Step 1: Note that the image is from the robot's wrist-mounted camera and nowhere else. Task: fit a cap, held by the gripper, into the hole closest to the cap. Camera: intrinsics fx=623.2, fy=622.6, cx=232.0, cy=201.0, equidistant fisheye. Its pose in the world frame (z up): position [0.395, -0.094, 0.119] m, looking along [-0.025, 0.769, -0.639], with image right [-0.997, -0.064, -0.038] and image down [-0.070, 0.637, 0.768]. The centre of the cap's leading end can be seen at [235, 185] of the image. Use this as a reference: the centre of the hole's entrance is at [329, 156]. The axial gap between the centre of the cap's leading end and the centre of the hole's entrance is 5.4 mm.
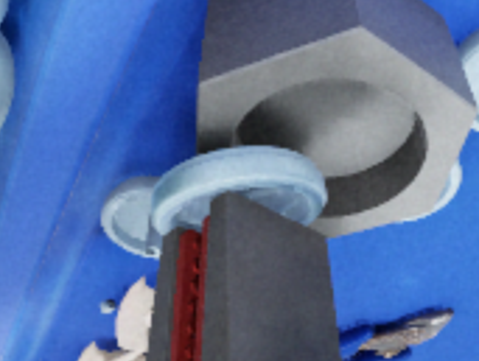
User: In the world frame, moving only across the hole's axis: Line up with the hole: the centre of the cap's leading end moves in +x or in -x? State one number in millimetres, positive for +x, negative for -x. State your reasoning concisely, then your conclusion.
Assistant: Move right ≈ 17.7 mm, along [-0.99, -0.14, 0.00]
Move away from the camera ≈ -1.7 mm, along [-0.14, 0.99, 0.00]
x: 17.7 × -0.99 + -1.7 × -0.14 = -17.3 mm
=> -17.3

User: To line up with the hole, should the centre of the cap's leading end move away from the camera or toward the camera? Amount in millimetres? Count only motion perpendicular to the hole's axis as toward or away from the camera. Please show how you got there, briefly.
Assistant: Leading end at [235, 185], hole at [329, 156]
Gap along the axis ≈ 5.4 mm
Pushed straight in, it lands at [236, 164]
Its miss has a component of 6.4 px away from the camera
Scale that way ≈ 3.63 px/mm
Offset = 6.4 / 3.63 = 1.8 mm
=> Toward, 1.8 mm

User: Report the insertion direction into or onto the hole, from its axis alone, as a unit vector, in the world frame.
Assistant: [0.00, 0.00, -1.00]

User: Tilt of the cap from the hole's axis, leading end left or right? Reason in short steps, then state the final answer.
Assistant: Leading end at [235, 185]
10 mm back along its center line: [243, 235]
If it were straight, that would be at [233, 228]
The difference has a component of 8.2 px right
At about 5.62 px/mm, that's 8.2 / 5.62 = 1.5 mm
Its rear end leans asin(1.5 / 10) = 9° that way, so its leading end points left
=> Left

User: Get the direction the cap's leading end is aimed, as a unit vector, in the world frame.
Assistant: [0.19, -0.27, -0.94]

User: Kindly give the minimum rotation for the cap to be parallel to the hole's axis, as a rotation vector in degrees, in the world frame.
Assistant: [16, 11, 0]

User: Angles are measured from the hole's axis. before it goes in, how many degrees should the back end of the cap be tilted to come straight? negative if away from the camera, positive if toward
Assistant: +17°

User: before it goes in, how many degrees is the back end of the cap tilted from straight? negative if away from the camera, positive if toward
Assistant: -17°

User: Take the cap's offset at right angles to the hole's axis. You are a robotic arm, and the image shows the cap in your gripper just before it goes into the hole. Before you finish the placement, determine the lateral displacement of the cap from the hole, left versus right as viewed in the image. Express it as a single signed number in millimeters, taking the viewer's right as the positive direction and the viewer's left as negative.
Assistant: -17.7 mm

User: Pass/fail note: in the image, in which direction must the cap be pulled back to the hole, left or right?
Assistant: Right

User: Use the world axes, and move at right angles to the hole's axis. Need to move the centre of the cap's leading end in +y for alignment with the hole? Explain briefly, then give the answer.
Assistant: Move right ≈ 17.7 mm, along [-0.99, -0.14, 0.00]
Move away from the camera ≈ -1.7 mm, along [-0.14, 0.99, 0.00]
y: 17.7 × -0.14 + -1.7 × 0.99 = -4.2 mm
=> No
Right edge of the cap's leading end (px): [317, 172]
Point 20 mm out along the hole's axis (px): [337, 241]
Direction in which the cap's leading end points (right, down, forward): [-0.13, -0.91, 0.39]
